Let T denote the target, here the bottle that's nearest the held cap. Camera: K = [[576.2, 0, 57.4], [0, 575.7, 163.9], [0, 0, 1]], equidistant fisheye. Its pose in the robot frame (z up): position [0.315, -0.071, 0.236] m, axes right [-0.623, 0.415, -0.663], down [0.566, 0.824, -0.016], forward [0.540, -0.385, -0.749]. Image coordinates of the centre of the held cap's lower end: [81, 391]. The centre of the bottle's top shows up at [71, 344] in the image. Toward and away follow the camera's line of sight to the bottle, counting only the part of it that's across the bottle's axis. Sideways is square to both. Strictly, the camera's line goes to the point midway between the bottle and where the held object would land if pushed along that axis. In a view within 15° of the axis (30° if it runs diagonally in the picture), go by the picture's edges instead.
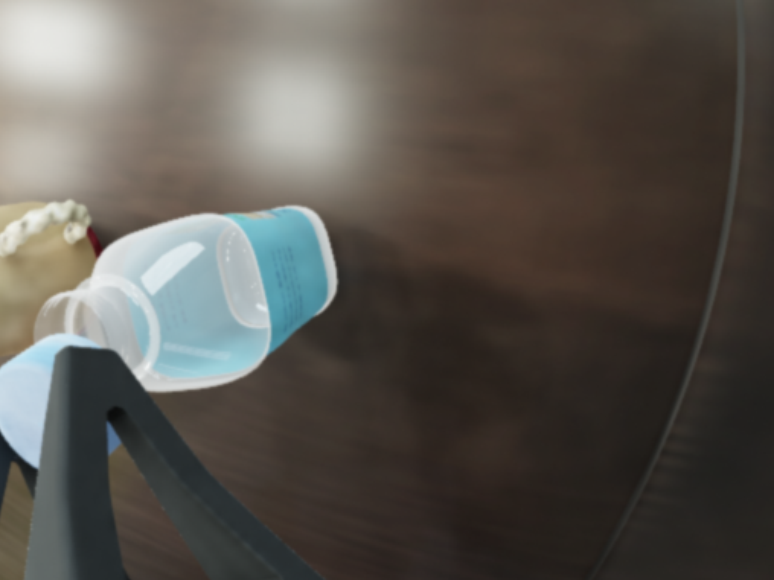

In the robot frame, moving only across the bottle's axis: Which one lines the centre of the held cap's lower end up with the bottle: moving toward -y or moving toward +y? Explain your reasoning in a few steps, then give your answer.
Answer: Move toward the bottom of the picture ≈ -11.7 mm, along [0.09, 1.00, 0.00]
Move away from the viewer ≈ 6.0 mm, along [1.00, -0.09, 0.00]
y: -11.7 × 1.0 + 6.0 × -0.09 = -12.2 mm
=> -y

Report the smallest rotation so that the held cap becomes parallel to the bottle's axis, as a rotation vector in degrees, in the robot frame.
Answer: [12, -3, 0]

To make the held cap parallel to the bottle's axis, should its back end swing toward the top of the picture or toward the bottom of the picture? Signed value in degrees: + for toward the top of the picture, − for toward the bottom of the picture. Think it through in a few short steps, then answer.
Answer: Leading end at [81, 391]
10 mm back along its center line: [55, 411]
If it were straight, that would be at [52, 403]
The difference has a component of 9.2 px toward the bottom of the picture
At about 4.41 px/mm, that's 9.2 / 4.41 = 2.1 mm
Its back end leans asin(2.1 / 10) = 12° that way, so its leading end points toward the top of the picture
=> 12

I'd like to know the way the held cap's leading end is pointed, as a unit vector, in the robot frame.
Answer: [-0.04, -0.21, -0.98]

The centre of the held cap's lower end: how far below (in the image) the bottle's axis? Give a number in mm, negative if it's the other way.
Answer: 11.7

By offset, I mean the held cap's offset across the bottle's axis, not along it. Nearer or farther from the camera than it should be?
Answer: nearer

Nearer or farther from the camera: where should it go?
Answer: farther

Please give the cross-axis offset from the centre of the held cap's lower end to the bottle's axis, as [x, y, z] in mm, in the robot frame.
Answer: [4.8, -12.2, 0.0]
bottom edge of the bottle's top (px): [90, 393]
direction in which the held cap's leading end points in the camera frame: [0.59, -0.18, 0.79]
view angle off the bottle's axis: 43°
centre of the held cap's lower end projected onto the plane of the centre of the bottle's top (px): [105, 380]
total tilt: 12°
